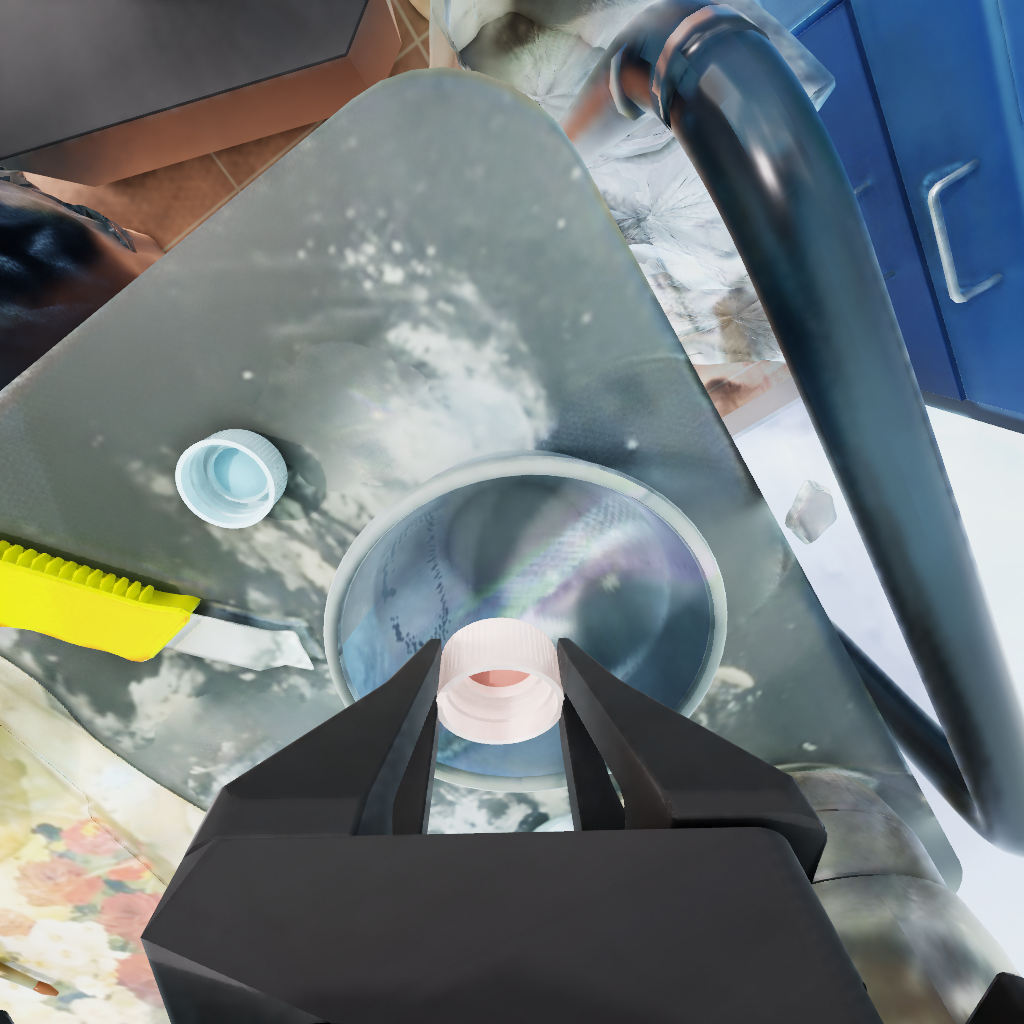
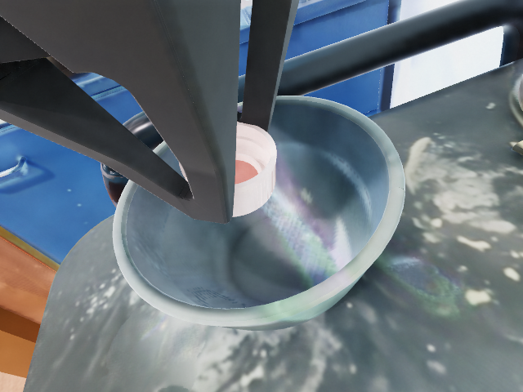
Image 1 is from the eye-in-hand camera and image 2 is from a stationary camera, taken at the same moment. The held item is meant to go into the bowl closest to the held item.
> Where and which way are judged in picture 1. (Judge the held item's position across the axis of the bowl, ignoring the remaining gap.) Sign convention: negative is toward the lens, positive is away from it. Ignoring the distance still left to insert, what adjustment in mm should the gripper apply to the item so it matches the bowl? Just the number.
2.1

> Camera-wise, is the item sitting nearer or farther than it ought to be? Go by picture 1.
nearer

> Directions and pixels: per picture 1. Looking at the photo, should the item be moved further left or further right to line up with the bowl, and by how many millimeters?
Further right, 8.1 mm

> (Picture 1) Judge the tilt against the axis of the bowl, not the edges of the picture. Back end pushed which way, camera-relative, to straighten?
Toward the camera.

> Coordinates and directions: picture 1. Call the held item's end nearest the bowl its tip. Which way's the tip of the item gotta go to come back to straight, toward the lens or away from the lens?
Away
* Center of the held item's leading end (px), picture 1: (499, 655)
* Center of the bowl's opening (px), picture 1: (528, 652)
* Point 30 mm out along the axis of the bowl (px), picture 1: (538, 737)
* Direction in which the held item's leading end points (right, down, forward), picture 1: [-0.04, -0.57, 0.82]
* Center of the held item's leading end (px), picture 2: (233, 184)
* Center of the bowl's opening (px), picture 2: (246, 174)
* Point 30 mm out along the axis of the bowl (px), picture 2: (221, 106)
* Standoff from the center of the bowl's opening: 2.9 mm
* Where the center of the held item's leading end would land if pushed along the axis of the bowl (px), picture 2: (235, 189)
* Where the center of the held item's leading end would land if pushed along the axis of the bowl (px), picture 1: (498, 648)
